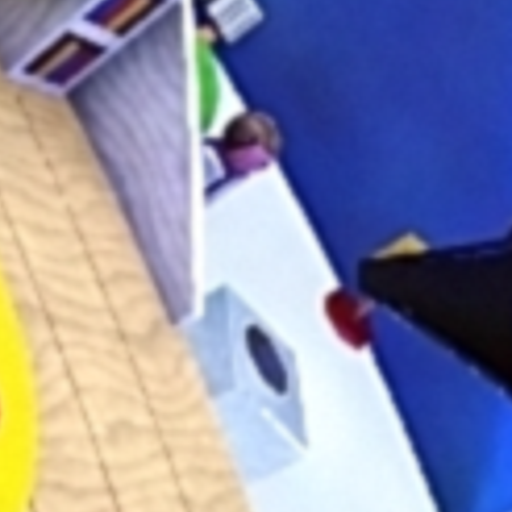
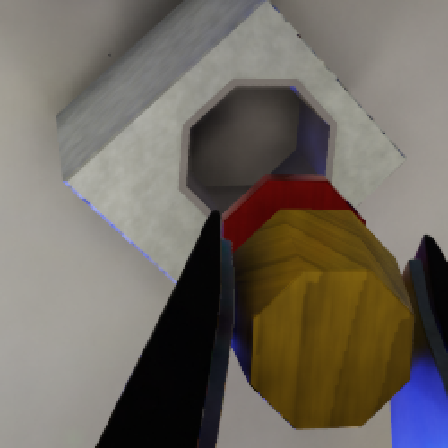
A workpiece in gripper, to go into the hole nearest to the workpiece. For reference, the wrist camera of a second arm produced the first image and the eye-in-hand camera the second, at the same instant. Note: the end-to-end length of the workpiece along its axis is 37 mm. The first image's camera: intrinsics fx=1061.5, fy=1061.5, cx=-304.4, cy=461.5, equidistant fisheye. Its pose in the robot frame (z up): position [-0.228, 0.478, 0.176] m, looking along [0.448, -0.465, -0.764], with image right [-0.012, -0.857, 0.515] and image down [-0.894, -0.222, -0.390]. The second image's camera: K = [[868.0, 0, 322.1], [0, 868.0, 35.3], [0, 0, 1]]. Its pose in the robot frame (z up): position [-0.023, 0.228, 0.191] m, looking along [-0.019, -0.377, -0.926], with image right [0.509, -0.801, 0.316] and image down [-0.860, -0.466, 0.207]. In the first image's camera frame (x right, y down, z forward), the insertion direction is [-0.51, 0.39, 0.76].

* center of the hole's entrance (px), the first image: (267,359)
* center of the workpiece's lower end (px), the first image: (344,322)
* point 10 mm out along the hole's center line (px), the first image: (290,346)
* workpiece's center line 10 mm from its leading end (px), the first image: (365,305)
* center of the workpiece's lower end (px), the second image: (290,242)
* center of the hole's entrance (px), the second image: (259,155)
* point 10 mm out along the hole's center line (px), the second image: (273,174)
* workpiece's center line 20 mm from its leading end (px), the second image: (310,292)
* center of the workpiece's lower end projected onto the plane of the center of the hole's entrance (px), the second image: (240,166)
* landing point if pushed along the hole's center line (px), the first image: (266,366)

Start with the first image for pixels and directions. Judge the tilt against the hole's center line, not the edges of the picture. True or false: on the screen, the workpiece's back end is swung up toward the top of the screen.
True

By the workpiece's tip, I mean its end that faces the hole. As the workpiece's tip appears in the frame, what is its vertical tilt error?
Tip tilted down

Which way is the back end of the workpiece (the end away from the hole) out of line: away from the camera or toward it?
Toward it

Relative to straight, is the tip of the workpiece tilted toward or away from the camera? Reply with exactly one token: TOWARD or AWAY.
AWAY

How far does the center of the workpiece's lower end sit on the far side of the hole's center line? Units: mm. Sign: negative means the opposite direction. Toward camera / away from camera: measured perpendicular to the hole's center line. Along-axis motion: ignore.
-3.6
